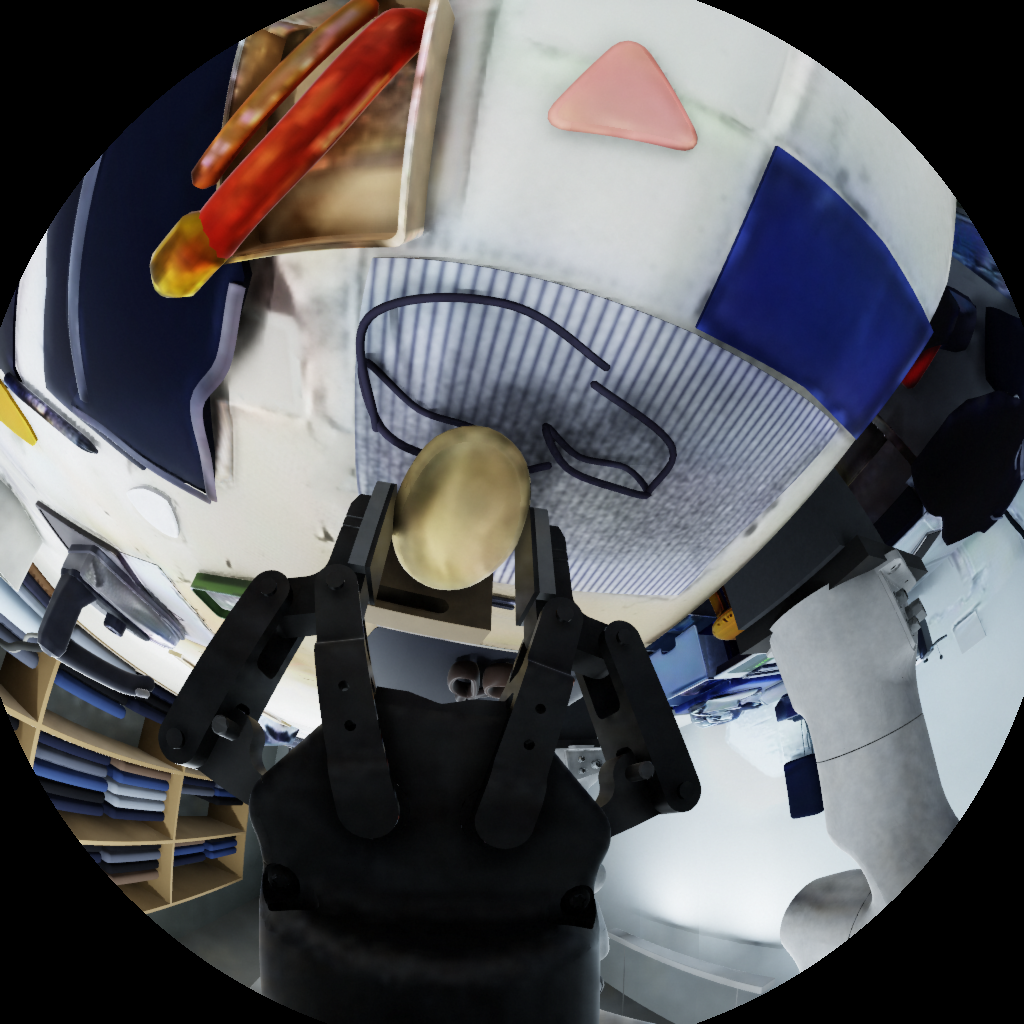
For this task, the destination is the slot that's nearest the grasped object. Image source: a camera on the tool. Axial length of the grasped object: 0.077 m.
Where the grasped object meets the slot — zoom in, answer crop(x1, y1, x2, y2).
crop(260, 360, 560, 660)
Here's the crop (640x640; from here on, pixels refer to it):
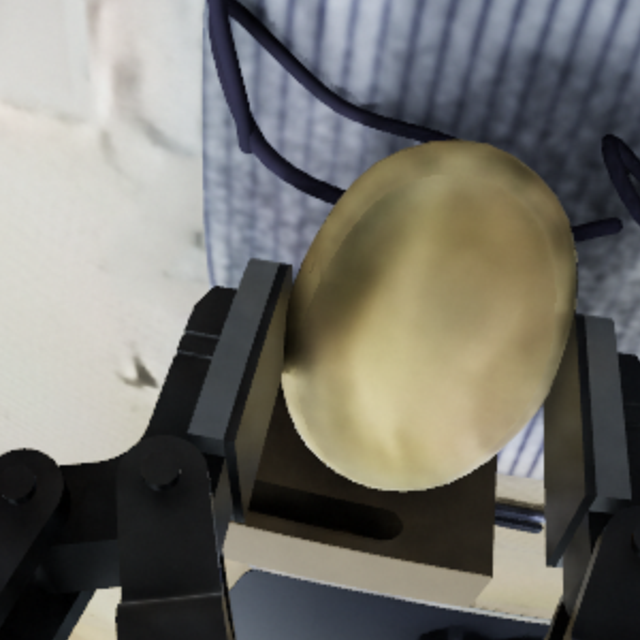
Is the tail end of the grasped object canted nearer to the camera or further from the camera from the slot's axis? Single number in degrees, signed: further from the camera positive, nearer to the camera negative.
+8.5
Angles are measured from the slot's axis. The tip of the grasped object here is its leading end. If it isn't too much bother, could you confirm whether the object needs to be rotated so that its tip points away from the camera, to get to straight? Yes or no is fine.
Yes
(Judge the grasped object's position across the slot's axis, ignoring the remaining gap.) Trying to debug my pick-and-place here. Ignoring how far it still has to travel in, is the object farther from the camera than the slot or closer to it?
Farther
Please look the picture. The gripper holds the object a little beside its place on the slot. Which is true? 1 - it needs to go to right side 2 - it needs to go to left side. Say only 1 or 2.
2
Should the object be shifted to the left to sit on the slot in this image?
Yes
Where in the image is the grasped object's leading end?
[374, 483]
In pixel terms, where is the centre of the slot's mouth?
[312, 509]
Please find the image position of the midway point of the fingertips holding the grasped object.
[422, 343]
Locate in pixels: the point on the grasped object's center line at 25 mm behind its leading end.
[402, 399]
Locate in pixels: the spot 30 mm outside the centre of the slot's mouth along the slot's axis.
[334, 432]
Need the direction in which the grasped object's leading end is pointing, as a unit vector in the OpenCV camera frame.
[-0.34, 0.74, 0.58]
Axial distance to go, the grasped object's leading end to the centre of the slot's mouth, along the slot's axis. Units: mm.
10 mm
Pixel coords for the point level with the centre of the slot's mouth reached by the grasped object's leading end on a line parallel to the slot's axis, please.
[365, 506]
